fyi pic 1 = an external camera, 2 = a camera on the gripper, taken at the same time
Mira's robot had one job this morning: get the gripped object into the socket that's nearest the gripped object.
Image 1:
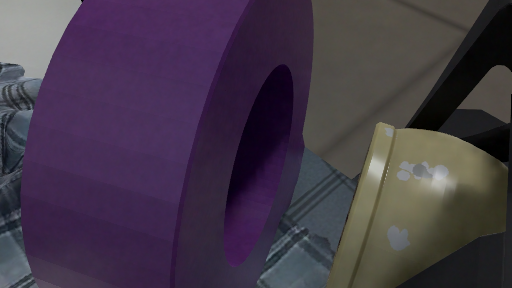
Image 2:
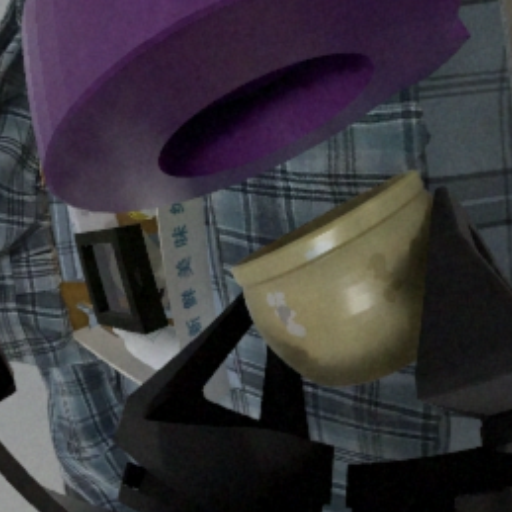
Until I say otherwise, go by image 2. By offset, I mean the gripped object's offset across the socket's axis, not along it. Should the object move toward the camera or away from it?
toward
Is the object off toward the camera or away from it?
away
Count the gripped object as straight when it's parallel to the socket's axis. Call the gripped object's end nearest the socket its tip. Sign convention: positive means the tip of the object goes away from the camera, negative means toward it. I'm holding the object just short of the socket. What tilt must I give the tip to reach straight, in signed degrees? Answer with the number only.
4
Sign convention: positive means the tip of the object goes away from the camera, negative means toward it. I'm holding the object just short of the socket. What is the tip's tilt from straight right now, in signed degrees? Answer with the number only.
-4
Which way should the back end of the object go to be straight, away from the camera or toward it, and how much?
Toward the camera, 4 degrees.
